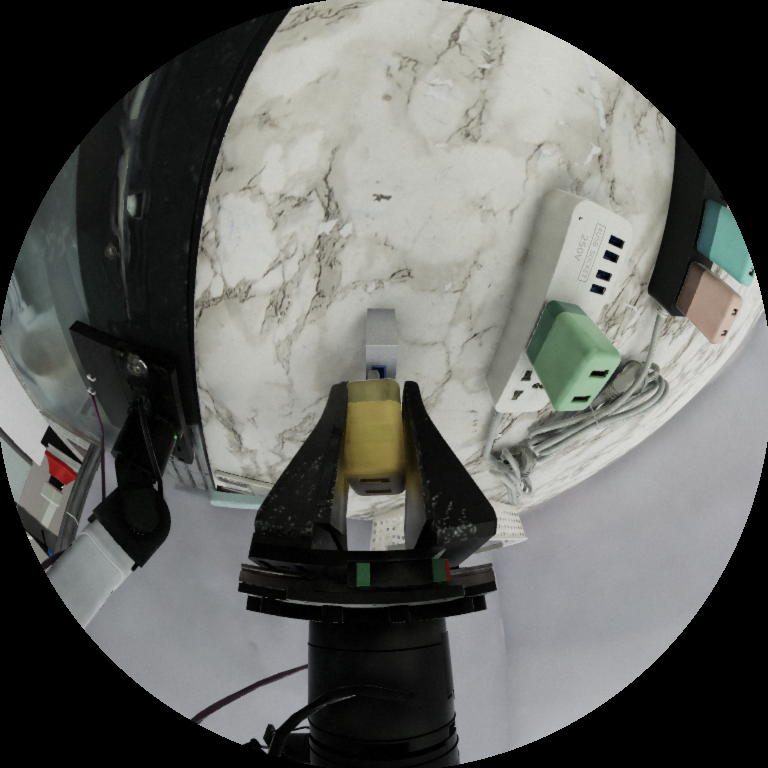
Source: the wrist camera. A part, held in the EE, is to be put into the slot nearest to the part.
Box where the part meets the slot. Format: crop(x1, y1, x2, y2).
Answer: crop(280, 330, 420, 470)
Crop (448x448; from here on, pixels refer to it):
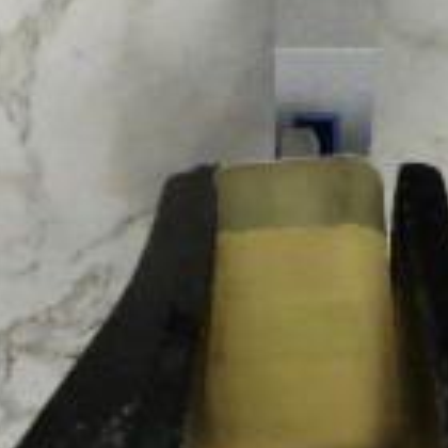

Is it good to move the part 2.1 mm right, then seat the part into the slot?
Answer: Not yet. Swing the part's back end 5 degrees towards the camera, pivoting on its leading end. Roll it 7 degrees clockwise, as seen from its back end. Then make that move, and guide it straight in.

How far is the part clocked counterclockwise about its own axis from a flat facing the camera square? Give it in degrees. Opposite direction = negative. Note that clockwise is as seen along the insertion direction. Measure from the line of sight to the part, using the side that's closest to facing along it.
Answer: 6

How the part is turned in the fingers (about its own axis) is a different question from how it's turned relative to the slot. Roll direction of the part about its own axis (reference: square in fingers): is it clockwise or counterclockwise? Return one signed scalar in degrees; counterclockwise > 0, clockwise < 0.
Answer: 6

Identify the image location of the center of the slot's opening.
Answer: (315, 148)

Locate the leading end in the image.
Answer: (303, 153)

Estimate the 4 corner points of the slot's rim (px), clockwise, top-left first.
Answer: (294, 116), (338, 117), (334, 178), (294, 178)

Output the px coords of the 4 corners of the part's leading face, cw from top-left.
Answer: (283, 128), (314, 126), (322, 176), (293, 179)

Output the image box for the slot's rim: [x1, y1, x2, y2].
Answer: [294, 116, 338, 178]

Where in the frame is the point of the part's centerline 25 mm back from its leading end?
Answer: (304, 275)

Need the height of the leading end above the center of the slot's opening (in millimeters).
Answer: 1.1

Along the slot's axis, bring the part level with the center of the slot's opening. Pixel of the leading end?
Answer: (303, 149)

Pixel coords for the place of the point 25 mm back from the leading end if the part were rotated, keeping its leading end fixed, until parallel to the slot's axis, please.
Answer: (303, 267)
